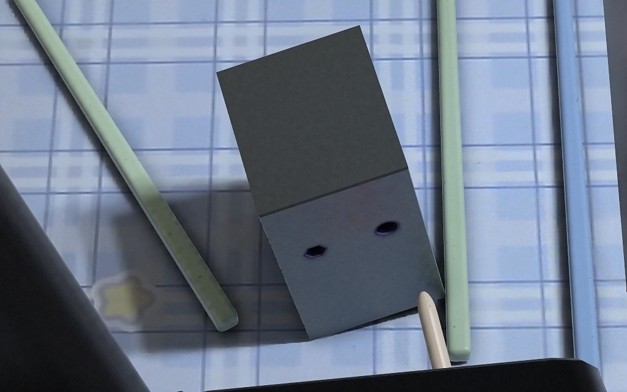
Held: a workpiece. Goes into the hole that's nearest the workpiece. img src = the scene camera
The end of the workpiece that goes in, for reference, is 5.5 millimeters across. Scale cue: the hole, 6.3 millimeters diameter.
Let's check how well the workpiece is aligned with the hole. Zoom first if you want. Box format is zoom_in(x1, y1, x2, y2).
zoom_in(270, 132, 530, 392)
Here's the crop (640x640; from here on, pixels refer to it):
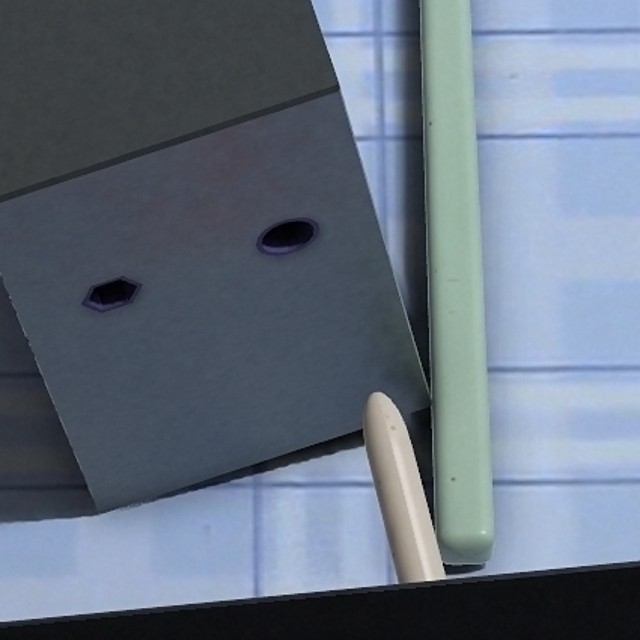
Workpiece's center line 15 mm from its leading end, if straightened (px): [411, 502]
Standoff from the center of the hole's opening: 23.5 mm
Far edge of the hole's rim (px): [292, 250]
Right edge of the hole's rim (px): [313, 228]
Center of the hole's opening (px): [287, 236]
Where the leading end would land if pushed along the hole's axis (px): [319, 224]
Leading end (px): [374, 392]
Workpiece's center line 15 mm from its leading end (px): [405, 514]
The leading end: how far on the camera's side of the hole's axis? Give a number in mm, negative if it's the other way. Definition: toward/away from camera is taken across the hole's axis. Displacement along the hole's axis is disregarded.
+0.3
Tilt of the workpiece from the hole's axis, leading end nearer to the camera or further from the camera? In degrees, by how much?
Nearer, 12°
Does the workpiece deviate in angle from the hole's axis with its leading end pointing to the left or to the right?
Right
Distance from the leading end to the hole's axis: 3.9 mm
